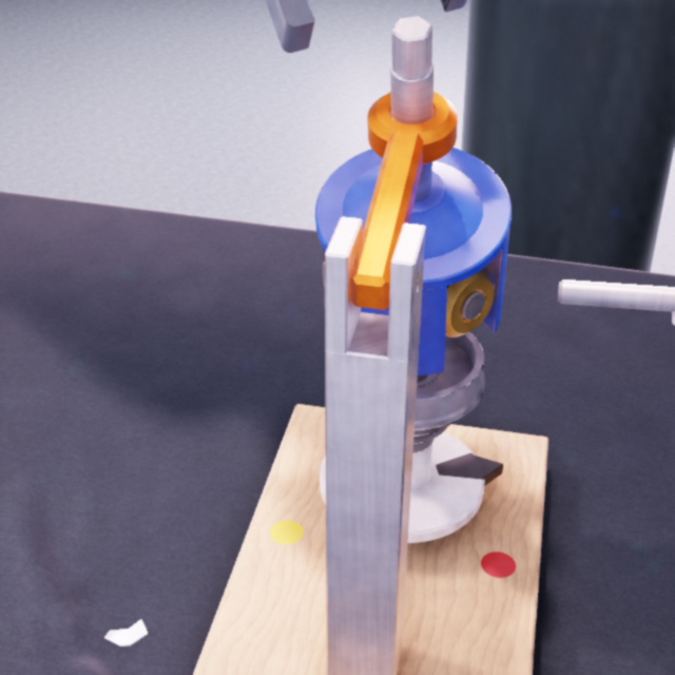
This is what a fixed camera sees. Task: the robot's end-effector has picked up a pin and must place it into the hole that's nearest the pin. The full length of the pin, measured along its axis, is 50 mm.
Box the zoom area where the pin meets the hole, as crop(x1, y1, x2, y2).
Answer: crop(295, 100, 675, 480)
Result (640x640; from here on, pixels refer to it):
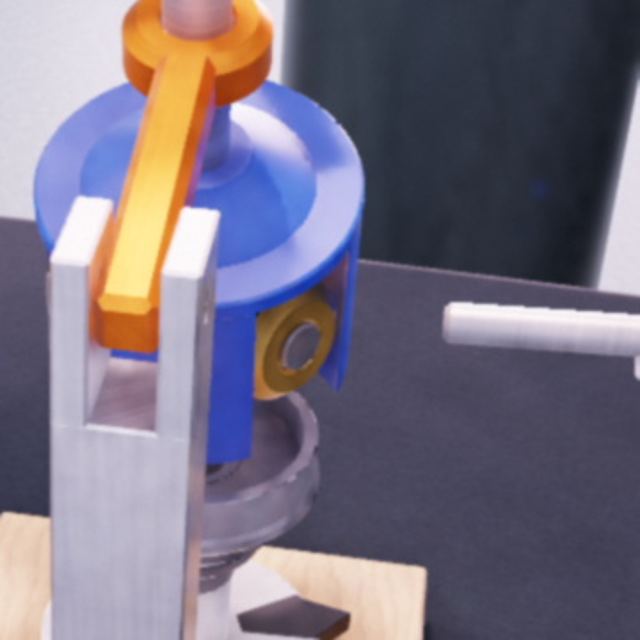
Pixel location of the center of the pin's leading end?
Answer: [443, 322]
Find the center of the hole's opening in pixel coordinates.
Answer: [207, 299]
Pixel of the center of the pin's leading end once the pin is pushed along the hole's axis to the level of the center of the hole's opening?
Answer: [208, 295]
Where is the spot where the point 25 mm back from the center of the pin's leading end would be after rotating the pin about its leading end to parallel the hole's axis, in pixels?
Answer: [617, 342]
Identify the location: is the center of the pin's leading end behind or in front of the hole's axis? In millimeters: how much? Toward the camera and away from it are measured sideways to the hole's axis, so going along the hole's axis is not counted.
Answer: Can't tell exactly from this view: probably between 5.0 mm in front and 6.0 mm behind. I'd look again from closer, or from another side.
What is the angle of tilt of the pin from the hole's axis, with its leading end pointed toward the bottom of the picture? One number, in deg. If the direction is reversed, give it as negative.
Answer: 3
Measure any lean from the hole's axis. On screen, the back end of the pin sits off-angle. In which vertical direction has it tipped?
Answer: Up
